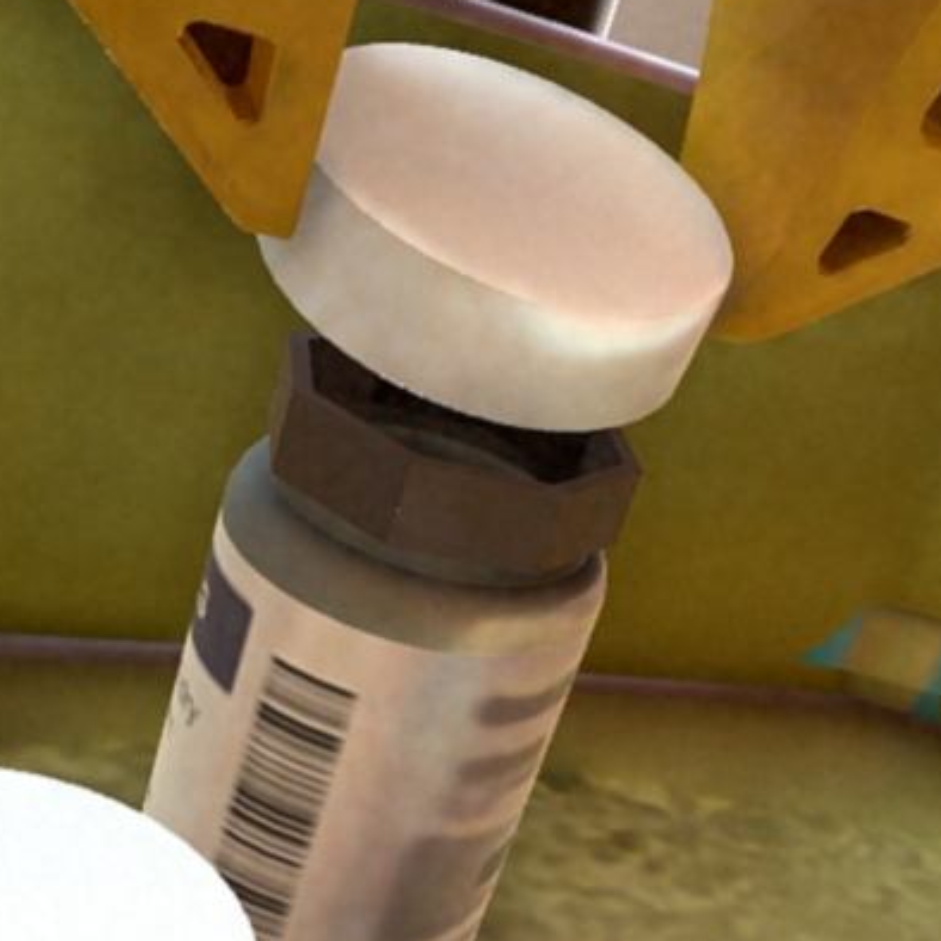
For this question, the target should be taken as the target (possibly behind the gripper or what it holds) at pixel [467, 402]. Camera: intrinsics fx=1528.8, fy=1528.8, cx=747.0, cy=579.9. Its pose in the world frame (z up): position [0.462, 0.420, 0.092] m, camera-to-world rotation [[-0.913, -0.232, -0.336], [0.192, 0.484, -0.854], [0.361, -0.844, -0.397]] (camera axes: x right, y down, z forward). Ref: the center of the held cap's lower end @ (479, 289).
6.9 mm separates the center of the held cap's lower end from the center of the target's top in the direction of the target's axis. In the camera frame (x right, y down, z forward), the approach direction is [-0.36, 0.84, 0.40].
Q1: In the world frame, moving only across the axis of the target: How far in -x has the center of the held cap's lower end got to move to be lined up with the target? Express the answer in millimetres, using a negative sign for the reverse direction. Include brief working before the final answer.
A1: Move right ≈ 1.7 mm, along [-0.99, 0.14, 0.00]
Move away from the camera ≈ -5.5 mm, along [-0.14, -0.99, 0.00]
x: 1.7 × -0.99 + -5.5 × -0.14 = -0.9 mm
So: 0.9

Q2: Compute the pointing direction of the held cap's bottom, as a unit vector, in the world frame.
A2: [0.03, -0.24, -0.97]

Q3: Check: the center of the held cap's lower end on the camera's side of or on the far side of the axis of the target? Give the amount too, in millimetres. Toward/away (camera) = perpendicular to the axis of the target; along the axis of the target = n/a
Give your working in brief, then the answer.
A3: Bottom at (479, 289), target at (467, 402)
Gap along the axis ≈ 6.9 mm
Pushed straight on, it lands at (453, 370)
Its miss has a component of 25.2 px away from the camera
Scale that way ≈ 4.62 px/mm
Offset = 25.2 / 4.62 = 5.5 mm
So: 5.5 mm to the far side

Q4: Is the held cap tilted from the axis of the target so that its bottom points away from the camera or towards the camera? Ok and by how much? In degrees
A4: 14 deg away

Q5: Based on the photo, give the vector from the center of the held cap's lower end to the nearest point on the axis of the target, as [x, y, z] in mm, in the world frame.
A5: [-0.9, 5.6, 0.0]

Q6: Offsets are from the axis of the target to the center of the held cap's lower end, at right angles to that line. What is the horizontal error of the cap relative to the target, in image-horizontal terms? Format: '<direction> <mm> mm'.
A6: left 1.7 mm

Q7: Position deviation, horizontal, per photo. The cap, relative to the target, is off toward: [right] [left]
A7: Left

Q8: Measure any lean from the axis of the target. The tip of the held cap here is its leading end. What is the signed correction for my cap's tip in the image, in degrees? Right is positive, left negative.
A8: 4°

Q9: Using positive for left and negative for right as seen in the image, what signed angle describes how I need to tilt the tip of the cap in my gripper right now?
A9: -4°
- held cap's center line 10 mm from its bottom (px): (524, 176)
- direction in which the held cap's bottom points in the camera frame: [-0.43, 0.69, 0.58]
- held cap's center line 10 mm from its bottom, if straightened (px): (519, 162)
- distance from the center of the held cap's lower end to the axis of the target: 5.7 mm
